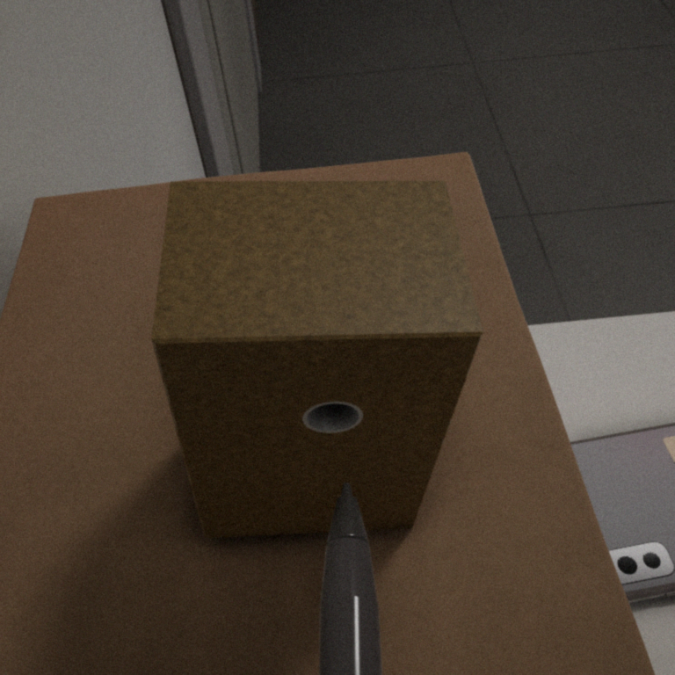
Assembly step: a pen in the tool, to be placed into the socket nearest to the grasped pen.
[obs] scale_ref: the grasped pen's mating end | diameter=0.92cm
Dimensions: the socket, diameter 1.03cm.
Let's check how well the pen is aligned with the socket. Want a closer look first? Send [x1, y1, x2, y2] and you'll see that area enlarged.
[100, 285, 490, 675]
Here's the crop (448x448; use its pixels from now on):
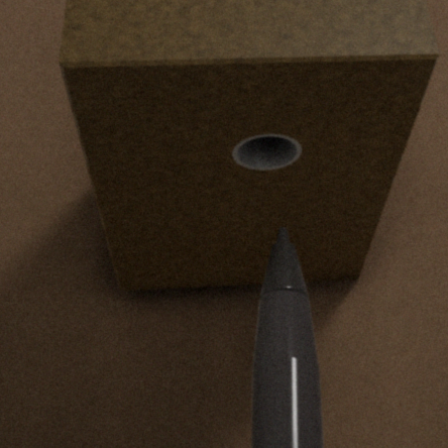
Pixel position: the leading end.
(282, 227)
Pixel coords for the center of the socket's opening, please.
(267, 152)
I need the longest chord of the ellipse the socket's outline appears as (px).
60
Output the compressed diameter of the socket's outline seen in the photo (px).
31
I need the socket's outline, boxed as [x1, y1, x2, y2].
[237, 136, 297, 167]
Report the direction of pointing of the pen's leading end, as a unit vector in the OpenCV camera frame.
[-0.01, -0.74, 0.67]
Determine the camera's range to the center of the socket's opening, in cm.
13.5 cm
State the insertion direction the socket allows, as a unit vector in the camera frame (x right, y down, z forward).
[-0.07, -0.79, 0.61]
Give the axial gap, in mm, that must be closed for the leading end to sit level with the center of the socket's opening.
16.1 mm
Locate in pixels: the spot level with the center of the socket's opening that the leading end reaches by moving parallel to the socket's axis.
(275, 138)
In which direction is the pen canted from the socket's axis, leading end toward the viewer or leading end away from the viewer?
away
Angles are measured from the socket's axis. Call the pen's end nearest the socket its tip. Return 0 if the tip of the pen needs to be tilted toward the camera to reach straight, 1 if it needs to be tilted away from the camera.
0
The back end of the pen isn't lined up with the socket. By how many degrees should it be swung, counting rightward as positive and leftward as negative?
+3°
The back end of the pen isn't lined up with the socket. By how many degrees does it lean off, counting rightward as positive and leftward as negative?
-3°
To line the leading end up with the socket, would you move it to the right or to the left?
left
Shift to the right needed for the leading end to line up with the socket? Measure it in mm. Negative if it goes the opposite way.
-1.6
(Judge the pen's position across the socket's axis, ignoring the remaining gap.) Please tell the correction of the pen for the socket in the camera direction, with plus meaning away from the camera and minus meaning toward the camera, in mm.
+4.4 mm
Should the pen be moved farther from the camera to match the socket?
Yes
